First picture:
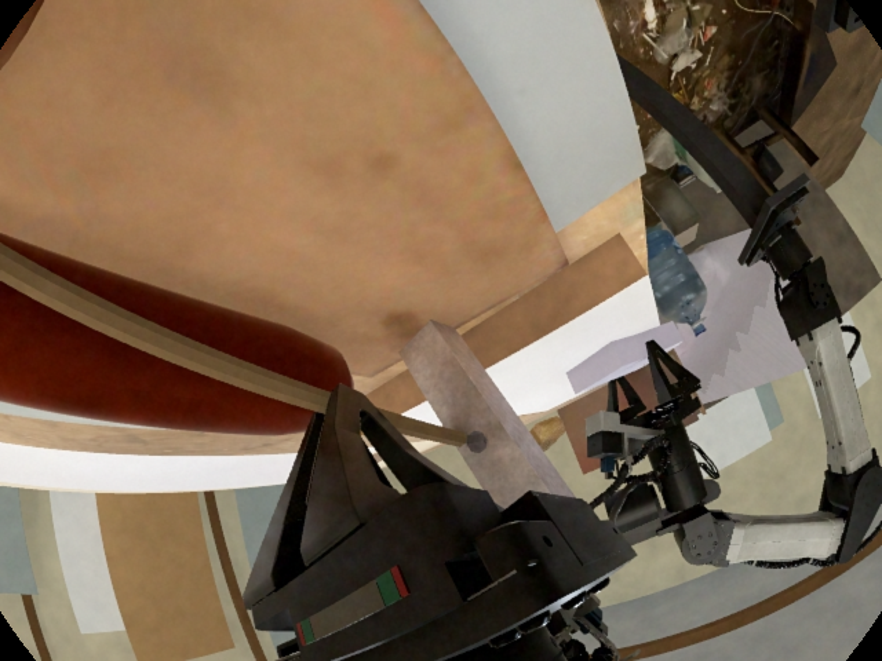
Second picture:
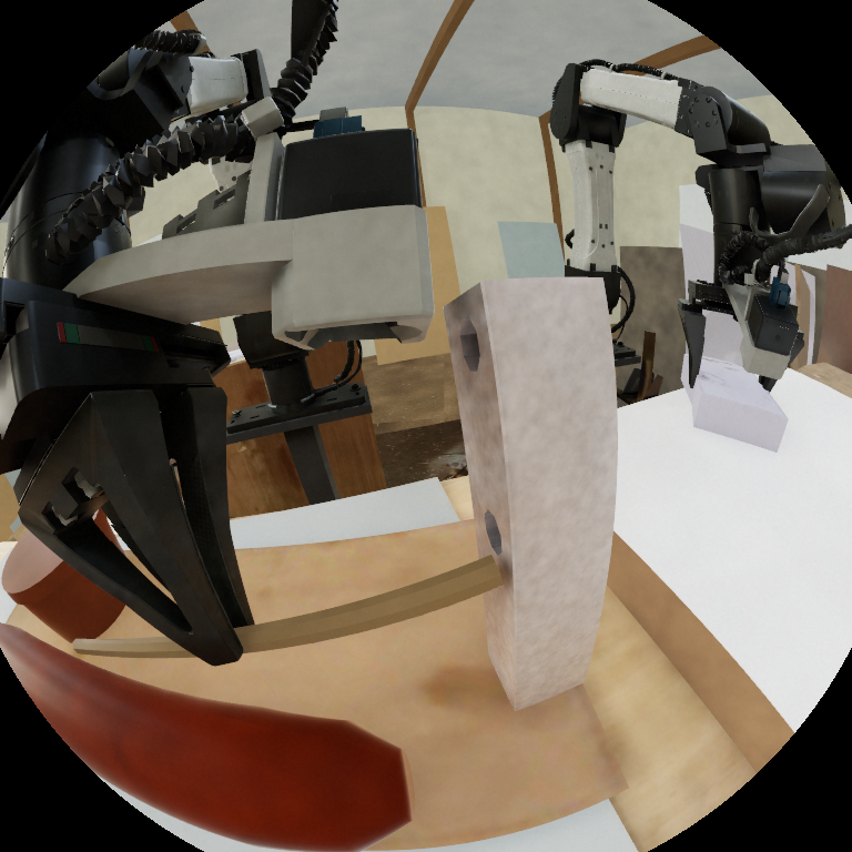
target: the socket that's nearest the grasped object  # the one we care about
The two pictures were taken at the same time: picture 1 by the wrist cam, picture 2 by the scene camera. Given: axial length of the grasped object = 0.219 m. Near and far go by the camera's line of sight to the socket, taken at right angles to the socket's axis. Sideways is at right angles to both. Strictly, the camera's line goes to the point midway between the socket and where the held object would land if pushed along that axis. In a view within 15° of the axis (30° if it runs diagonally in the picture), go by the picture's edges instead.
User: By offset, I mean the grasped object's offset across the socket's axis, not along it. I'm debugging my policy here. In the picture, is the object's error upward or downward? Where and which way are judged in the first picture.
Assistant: Upward
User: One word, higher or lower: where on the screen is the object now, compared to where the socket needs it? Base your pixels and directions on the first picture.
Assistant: higher
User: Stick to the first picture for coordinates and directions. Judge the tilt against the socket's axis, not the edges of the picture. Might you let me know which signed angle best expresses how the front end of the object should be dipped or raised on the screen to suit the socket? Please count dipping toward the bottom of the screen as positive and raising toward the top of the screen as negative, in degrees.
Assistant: -13°
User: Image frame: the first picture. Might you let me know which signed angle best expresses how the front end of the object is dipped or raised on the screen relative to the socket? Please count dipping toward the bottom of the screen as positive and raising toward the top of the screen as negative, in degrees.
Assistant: +13°
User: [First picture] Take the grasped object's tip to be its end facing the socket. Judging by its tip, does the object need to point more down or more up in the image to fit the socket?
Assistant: up
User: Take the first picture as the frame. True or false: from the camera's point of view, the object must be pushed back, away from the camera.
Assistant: False
